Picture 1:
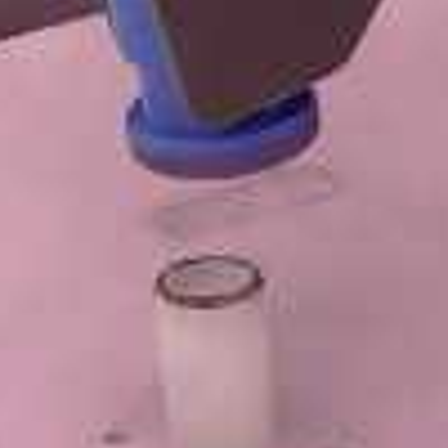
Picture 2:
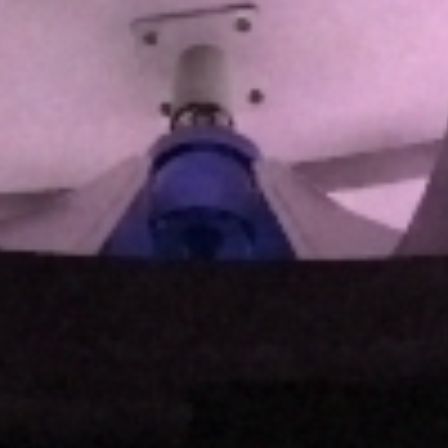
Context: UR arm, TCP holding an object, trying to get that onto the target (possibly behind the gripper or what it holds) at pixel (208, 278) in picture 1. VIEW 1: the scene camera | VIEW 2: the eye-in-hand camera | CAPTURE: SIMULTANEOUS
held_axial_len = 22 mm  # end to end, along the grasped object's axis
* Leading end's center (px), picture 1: (225, 142)
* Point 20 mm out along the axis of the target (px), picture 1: (185, 37)
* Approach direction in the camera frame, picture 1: [0.15, 0.93, 0.34]
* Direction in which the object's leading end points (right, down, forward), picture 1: [0.22, 0.91, 0.34]
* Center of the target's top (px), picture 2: (202, 129)
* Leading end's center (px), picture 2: (203, 166)
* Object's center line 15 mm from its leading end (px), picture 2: (200, 250)
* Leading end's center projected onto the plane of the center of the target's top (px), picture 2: (204, 115)
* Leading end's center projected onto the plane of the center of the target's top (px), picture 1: (237, 272)
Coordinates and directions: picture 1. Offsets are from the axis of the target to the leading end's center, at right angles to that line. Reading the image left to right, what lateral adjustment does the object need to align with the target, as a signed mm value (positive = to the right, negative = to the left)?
-2 mm
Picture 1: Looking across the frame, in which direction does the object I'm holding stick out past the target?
To the right.
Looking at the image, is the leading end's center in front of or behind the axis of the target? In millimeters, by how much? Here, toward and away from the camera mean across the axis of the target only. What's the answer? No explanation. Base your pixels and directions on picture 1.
Behind, 1 mm
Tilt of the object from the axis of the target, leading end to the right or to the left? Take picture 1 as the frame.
Right
